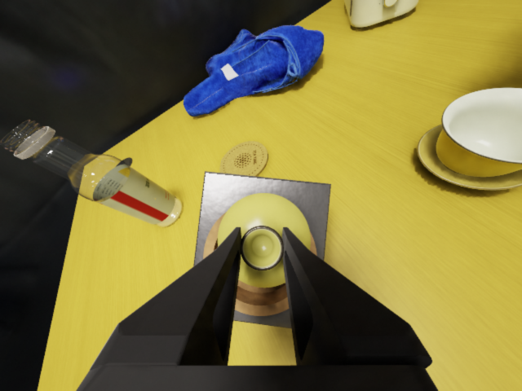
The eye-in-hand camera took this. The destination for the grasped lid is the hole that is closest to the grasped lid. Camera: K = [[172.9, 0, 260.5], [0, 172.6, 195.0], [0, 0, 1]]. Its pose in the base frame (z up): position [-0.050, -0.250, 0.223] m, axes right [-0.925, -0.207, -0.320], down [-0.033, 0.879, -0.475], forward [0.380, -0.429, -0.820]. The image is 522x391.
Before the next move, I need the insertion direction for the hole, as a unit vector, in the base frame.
[0.34, -0.40, -0.85]
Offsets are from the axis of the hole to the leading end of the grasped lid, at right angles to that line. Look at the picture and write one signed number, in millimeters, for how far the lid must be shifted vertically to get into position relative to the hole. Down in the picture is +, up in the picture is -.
+16 mm
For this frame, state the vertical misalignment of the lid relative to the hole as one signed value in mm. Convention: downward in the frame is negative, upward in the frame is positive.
+16 mm
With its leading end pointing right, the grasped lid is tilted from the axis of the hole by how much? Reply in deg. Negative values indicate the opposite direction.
1
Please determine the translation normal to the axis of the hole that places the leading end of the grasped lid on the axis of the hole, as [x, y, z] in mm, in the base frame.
[2.5, 14.7, -6.0]
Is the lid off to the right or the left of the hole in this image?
The right
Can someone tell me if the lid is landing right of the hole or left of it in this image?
It's landing right of it.
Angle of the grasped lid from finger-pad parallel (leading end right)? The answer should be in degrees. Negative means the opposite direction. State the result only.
3
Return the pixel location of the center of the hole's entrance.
(259, 257)
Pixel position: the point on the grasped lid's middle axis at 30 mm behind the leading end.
(262, 247)
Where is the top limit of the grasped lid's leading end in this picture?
(263, 193)
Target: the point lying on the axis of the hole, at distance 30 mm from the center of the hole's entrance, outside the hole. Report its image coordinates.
(257, 272)
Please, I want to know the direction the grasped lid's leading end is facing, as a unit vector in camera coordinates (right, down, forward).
[0.05, 0.07, 1.00]
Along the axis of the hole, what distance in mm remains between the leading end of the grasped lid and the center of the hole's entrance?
Can't tell exactly at this size: about 0 to 10 mm. A closer look would help.
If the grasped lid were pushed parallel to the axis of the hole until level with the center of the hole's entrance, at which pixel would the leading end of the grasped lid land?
(263, 238)
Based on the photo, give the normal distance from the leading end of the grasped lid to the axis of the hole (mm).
16 mm
